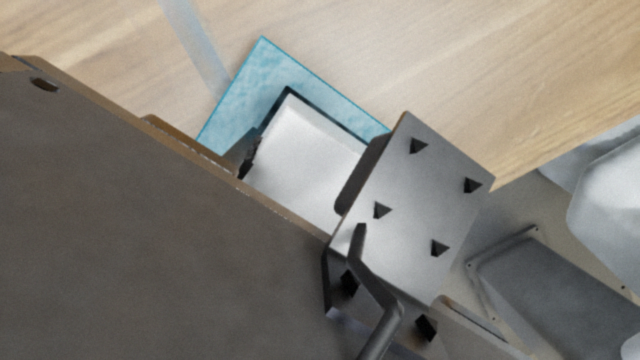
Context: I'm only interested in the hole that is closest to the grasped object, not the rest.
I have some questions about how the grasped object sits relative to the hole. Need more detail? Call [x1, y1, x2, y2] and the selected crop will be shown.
[190, 0, 470, 280]
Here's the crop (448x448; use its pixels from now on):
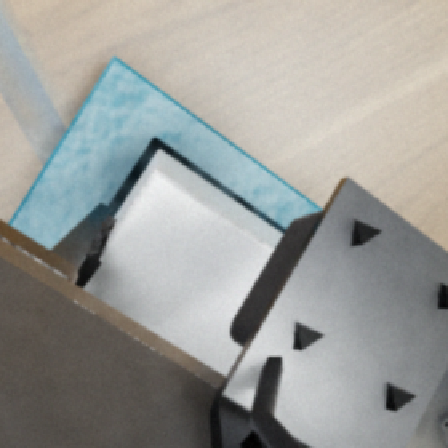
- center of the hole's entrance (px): (179, 266)
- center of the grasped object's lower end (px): (184, 272)
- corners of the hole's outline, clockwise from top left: (154, 135), (304, 242), (201, 381), (51, 291)
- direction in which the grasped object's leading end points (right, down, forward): [-0.07, -0.30, 0.95]
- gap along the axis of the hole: 9 mm
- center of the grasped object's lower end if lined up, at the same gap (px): (181, 272)
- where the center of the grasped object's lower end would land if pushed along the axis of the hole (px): (182, 266)
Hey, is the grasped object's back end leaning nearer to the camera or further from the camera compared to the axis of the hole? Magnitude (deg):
0°
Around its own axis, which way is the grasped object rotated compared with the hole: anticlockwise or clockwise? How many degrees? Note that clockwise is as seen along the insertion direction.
1° anticlockwise
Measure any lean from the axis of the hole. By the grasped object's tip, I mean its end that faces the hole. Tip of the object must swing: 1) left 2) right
1
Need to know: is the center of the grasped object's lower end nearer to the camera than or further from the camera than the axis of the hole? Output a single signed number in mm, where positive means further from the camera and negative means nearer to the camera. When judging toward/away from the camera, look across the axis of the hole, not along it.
1
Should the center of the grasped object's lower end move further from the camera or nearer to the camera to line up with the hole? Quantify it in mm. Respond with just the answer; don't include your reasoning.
1 mm nearer
